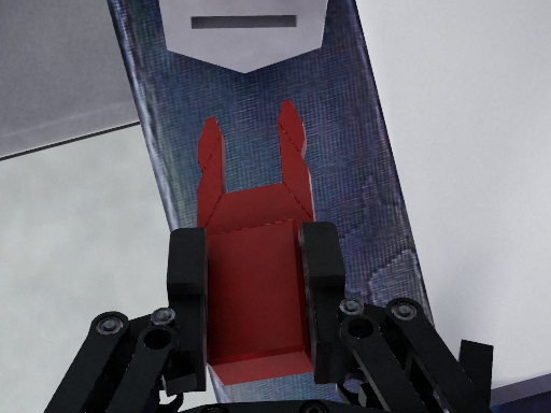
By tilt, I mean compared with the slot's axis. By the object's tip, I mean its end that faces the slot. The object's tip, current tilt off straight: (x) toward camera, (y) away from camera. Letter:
y
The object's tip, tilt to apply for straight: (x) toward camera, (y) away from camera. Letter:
x
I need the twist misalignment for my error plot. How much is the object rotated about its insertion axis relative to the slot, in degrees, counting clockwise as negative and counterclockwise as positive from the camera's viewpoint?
15°
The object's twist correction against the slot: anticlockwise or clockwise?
The twist correction is clockwise.
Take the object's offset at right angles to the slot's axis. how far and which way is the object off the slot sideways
0.9 mm right
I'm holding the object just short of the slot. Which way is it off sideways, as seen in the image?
Right.
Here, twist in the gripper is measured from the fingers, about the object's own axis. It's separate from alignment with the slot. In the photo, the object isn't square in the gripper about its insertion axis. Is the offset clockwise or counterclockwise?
Counterclockwise
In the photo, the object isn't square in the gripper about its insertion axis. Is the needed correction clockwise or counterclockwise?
Clockwise
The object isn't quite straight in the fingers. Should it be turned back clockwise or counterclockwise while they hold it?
It should be turned back clockwise, 15 degrees.
